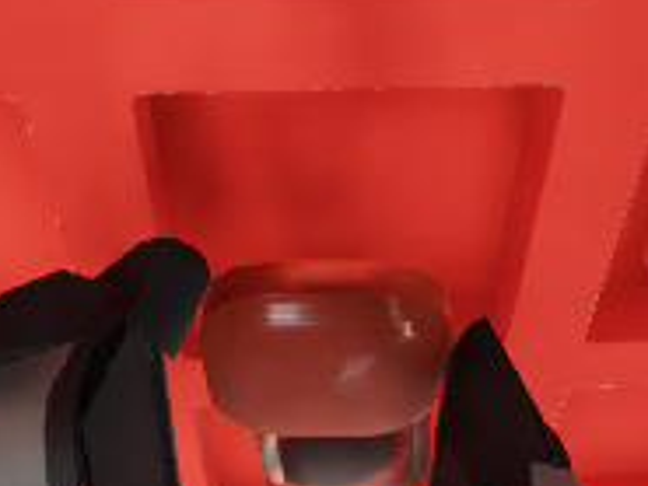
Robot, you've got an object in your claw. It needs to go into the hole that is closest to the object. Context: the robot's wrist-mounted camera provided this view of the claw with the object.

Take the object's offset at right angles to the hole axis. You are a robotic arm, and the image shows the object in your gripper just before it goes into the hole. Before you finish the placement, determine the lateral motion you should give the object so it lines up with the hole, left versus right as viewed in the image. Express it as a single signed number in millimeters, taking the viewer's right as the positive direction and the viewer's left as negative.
+4.9 mm
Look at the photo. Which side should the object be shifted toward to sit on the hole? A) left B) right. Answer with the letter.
B
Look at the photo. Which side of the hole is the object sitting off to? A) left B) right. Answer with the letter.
A
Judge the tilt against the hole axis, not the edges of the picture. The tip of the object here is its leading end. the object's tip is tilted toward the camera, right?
yes
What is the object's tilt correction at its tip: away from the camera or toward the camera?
The tip needs 8° away from the camera.
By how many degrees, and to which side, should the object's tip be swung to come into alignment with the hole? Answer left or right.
5 degrees, left
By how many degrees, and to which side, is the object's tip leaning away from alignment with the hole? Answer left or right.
5 degrees, right
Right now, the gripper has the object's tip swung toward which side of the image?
Right
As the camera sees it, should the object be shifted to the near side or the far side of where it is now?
the near side
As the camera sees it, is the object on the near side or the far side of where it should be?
the far side
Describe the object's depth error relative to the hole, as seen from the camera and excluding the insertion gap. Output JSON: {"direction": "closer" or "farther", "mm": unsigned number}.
{"direction": "farther", "mm": 8.6}
